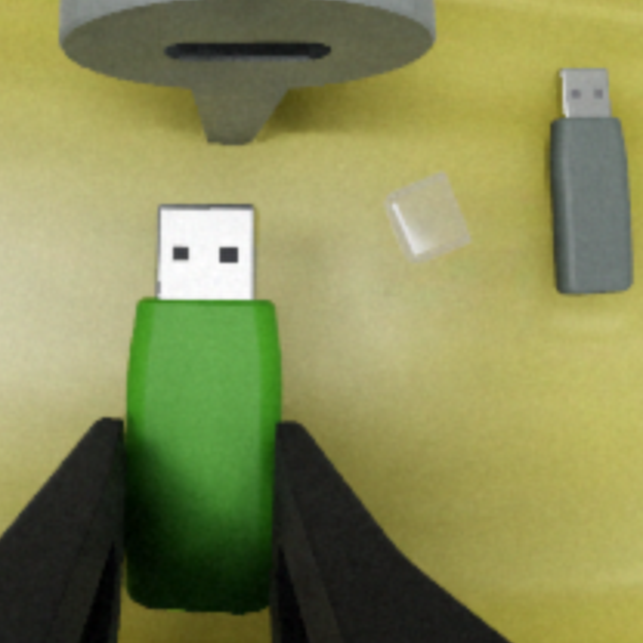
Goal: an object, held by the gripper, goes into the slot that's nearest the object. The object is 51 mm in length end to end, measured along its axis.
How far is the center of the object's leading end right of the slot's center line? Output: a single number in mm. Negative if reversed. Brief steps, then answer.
Leading end at (208, 205), slot at (247, 52)
Gap along the axis ≈ 19.3 mm
Pushed straight in, it lands at (207, 52)
Its miss has a component of 40.2 px left
Scale that way ≈ 7.94 px/mm
Offset = 40.2 / 7.94 = 5.1 mm
So: -5.1

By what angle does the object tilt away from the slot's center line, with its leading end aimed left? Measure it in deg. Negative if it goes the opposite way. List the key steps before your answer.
Leading end at (208, 205)
50 mm back along its center line: (199, 600)
If it were straight, that would be at (210, 600)
The difference has a component of 10.3 px left
At about 8.1 px/mm, that's 10.3 / 8.1 = 1.3 mm
Its rear end leans asin(1.3 / 50) = 1° that way, so its leading end points right
So: -1

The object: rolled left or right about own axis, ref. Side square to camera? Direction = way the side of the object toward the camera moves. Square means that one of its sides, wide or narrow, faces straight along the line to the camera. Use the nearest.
Left

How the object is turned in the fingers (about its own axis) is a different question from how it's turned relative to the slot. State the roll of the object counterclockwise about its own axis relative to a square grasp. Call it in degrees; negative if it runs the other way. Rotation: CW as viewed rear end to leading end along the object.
9

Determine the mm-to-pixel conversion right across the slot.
7.9

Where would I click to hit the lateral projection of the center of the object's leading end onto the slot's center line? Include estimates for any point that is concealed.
(249, 205)

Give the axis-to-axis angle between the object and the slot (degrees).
1
